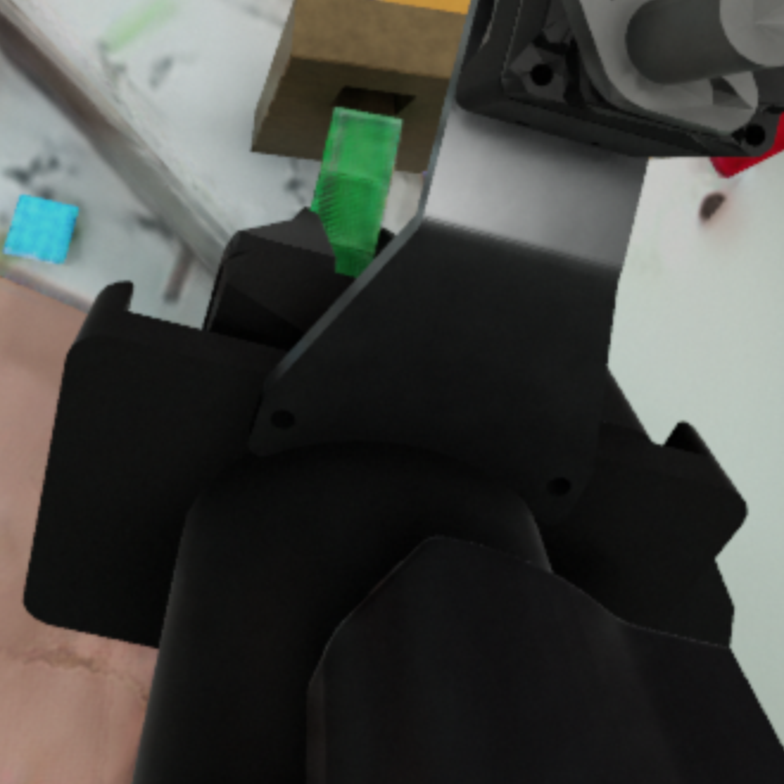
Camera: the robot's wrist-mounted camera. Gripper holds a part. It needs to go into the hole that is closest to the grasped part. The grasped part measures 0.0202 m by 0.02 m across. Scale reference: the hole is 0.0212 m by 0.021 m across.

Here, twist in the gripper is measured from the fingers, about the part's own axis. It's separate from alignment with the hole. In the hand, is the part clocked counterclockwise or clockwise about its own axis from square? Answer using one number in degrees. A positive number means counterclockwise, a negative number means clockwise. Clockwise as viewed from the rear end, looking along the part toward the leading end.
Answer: 16

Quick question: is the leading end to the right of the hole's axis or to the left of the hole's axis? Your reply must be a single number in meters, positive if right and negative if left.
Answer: -0.0003

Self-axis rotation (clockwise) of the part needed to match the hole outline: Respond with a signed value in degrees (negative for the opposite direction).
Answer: 16

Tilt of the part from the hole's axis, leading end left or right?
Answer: right

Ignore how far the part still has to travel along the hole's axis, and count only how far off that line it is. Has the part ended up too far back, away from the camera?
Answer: Yes

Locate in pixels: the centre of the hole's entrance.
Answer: (371, 101)

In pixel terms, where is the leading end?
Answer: (369, 122)

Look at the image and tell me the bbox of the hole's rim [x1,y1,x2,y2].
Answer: [329, 85, 417, 115]

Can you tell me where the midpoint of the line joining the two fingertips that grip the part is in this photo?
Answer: (337, 235)

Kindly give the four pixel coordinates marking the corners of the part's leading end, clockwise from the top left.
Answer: (334, 105), (402, 118), (401, 137), (339, 125)

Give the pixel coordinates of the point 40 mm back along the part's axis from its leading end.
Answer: (340, 250)

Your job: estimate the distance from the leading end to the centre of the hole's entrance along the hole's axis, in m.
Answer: 0.0038 m

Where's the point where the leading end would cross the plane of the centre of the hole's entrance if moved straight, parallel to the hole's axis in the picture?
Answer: (369, 110)

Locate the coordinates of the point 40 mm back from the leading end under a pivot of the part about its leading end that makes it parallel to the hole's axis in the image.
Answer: (359, 253)

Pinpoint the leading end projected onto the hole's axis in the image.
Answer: (370, 114)
